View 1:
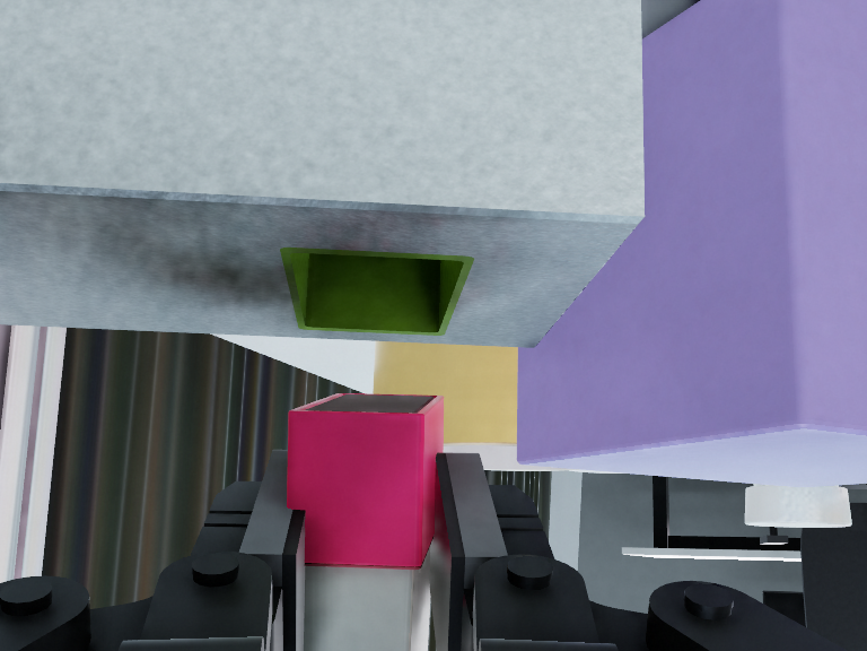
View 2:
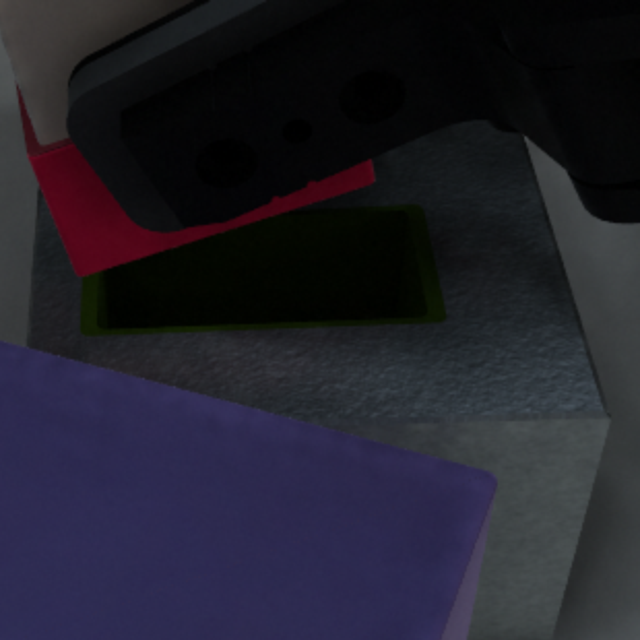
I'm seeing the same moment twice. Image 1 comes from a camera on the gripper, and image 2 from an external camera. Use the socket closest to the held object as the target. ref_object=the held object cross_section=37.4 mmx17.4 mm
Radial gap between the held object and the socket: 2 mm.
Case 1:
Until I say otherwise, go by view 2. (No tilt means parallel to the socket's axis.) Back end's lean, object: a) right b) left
b

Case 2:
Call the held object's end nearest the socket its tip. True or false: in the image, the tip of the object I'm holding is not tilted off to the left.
True

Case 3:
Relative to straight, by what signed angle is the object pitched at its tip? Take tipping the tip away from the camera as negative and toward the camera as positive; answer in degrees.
-2°

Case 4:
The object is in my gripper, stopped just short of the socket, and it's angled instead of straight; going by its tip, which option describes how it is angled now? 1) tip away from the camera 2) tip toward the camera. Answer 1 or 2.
1

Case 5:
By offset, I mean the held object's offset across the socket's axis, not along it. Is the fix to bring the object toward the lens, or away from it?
Away from the lens, 1 mm.

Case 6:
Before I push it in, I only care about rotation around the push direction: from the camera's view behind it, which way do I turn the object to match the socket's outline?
Clockwise

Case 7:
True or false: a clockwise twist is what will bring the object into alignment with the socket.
True

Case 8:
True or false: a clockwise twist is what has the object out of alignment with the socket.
False

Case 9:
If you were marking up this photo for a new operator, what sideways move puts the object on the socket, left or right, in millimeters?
Right, 6 mm
